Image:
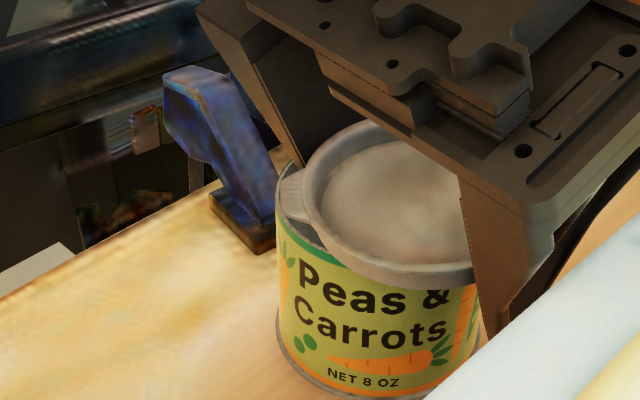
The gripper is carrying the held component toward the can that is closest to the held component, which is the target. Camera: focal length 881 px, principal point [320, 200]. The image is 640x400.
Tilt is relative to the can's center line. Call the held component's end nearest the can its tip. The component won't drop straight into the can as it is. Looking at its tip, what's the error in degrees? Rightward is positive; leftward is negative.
+3°
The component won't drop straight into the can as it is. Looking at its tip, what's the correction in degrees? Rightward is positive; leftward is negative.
-3°
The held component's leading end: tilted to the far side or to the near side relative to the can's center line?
Far side
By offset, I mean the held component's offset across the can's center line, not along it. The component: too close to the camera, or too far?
Too close
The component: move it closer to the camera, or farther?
Farther
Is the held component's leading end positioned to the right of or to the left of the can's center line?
Right
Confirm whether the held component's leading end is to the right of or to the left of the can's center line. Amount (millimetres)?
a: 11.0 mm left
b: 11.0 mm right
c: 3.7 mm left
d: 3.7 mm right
b
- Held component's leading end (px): [423, 209]
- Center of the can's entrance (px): [385, 191]
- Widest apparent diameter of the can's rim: 213 px
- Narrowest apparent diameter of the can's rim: 127 px
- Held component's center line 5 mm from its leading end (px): [424, 195]
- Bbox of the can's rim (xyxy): [279, 133, 492, 261]
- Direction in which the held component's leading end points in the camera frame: [0.05, 0.76, 0.65]
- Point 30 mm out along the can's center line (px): [390, 101]
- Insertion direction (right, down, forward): [0.00, 0.79, 0.61]
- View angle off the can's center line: 53°
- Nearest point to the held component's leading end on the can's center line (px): [386, 175]
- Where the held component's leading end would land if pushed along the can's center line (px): [422, 226]
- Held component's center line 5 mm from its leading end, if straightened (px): [425, 195]
